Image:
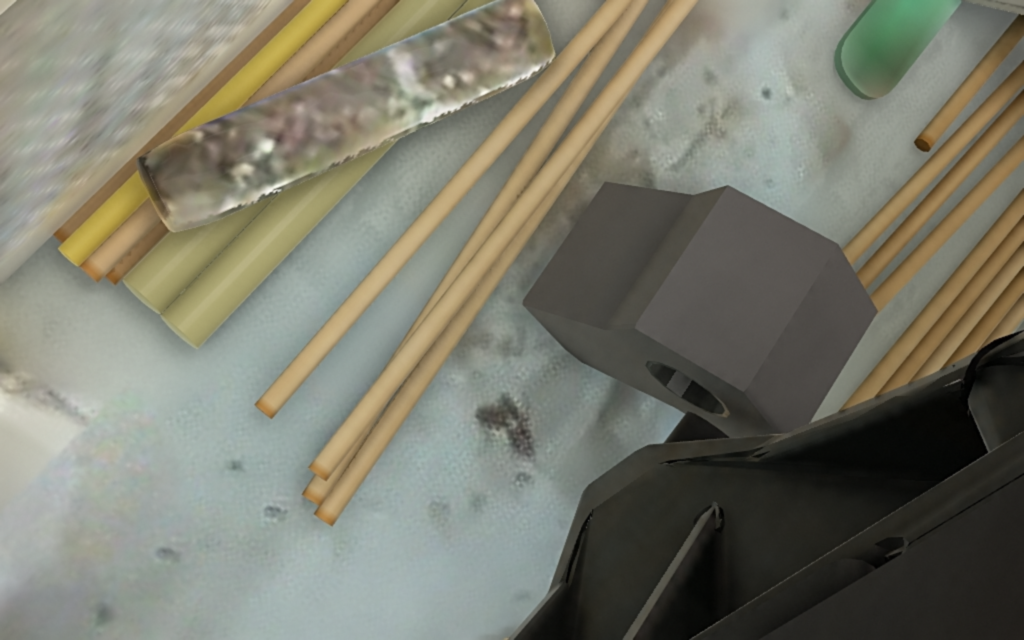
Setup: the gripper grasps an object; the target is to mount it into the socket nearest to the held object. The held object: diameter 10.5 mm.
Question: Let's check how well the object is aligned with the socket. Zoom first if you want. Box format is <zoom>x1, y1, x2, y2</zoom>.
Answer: <zoom>580, 280, 910, 610</zoom>
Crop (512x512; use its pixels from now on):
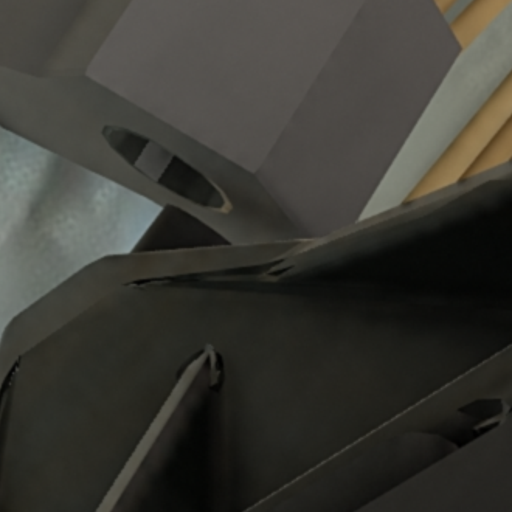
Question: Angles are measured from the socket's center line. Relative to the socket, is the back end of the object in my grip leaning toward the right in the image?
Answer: No
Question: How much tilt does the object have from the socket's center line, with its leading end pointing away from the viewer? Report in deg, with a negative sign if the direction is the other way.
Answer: -4
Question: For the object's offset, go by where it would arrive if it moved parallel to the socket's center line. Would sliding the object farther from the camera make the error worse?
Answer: No
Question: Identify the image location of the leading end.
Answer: (213,240)
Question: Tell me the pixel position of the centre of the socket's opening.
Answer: (166,169)
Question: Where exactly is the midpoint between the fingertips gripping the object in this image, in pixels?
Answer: (175,295)
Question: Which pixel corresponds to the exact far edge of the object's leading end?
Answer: (208,247)
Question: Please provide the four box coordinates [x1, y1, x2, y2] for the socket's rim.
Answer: [108, 130, 224, 207]
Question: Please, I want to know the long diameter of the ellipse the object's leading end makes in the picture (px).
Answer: 119
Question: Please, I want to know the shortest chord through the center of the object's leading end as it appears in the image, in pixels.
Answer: 17
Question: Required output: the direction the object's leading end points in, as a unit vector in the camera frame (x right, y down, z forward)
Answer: [0.62, -0.78, 0.12]
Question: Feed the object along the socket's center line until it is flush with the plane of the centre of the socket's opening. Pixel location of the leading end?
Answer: (237,202)
